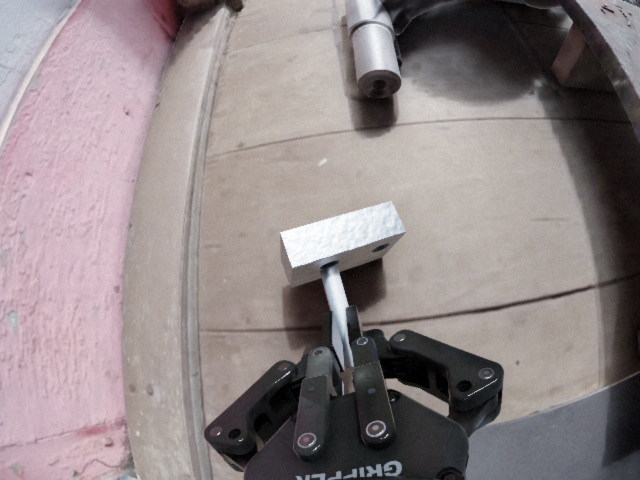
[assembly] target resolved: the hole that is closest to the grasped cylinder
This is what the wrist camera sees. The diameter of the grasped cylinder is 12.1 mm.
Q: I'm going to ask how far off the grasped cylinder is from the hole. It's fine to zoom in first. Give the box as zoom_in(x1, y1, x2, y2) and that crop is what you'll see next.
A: zoom_in(290, 250, 390, 350)
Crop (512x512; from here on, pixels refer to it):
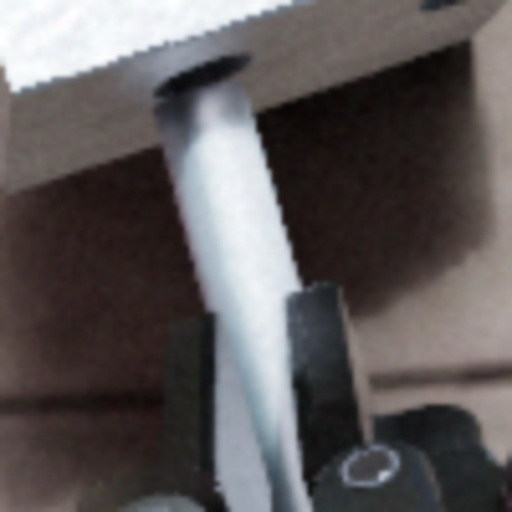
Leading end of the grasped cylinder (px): [197, 95]
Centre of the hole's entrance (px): [203, 76]
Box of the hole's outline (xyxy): [152, 53, 254, 98]
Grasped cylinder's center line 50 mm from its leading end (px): [300, 470]
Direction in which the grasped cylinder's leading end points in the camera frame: [-0.25, -0.93, 0.28]
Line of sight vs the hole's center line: 77°
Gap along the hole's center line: 2.1 mm
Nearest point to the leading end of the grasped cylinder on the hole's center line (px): [209, 90]
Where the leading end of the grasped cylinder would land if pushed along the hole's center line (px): [192, 81]
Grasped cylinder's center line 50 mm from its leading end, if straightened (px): [338, 458]
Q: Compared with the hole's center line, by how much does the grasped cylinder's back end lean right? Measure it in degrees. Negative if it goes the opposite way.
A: -6
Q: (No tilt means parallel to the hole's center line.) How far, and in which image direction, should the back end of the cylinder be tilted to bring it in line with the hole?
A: 6° to the right
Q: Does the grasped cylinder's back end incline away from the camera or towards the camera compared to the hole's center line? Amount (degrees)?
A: Away, 2°
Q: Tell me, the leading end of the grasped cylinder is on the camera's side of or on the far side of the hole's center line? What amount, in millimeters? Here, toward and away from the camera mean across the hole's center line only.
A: Hard to tell from this view: somewhere between 8.0 mm to the camera's side and 5.0 mm to the far side. I'd look again from closer, or from another side.
